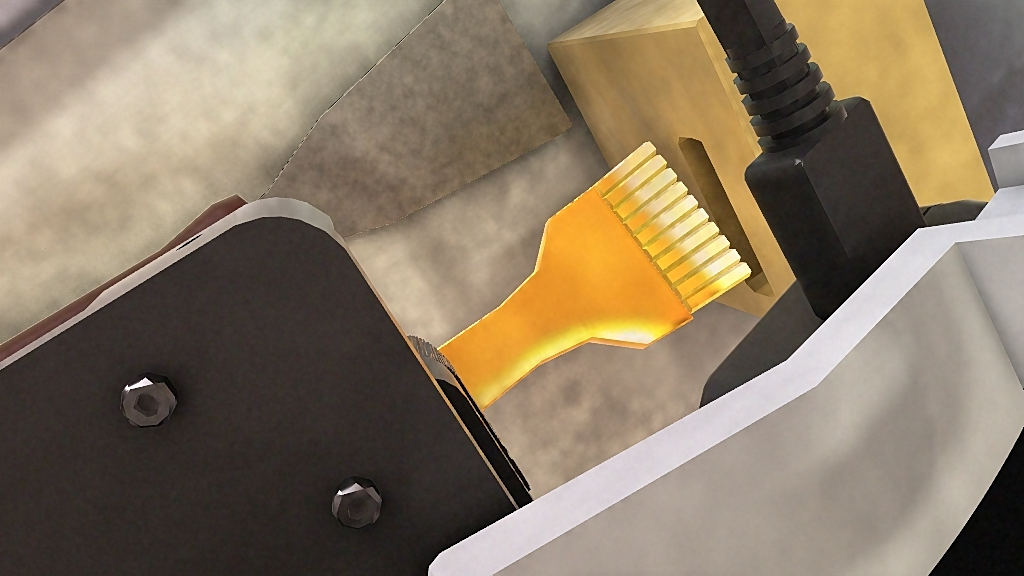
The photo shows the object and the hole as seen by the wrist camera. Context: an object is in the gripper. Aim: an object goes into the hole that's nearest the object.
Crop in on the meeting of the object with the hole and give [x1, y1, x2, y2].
[430, 0, 870, 440]
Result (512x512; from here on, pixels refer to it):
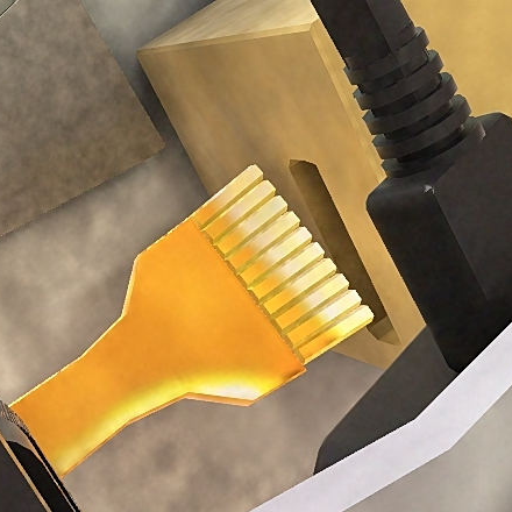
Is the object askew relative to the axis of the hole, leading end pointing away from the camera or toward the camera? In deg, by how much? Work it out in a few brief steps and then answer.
If it were straight, the object would be seen about 68° from end-on
It's seen about 64° from end-on
Its rear end leans 68 - 64 = 4° toward the camera, so its leading end points away from the camera
So: away, 4°
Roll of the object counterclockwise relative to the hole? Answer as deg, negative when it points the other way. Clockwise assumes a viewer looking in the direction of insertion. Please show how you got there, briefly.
Across its leading end, its midline runs from (249, 167) to (370, 322)
Matched to the hole, that would run from (267, 159) to (348, 324)
So it's rolled about 26° counterclockwise
So: 26
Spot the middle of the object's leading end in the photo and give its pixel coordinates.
(309, 244)
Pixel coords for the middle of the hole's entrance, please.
(344, 254)
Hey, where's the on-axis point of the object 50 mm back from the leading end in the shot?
(68, 421)
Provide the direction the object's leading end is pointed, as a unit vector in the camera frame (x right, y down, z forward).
[0.79, -0.56, 0.25]
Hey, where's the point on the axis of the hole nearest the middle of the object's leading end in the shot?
(326, 266)
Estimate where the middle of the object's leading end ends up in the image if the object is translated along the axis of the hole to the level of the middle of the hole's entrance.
(327, 231)
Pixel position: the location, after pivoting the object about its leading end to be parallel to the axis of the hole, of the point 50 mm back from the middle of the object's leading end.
(60, 416)
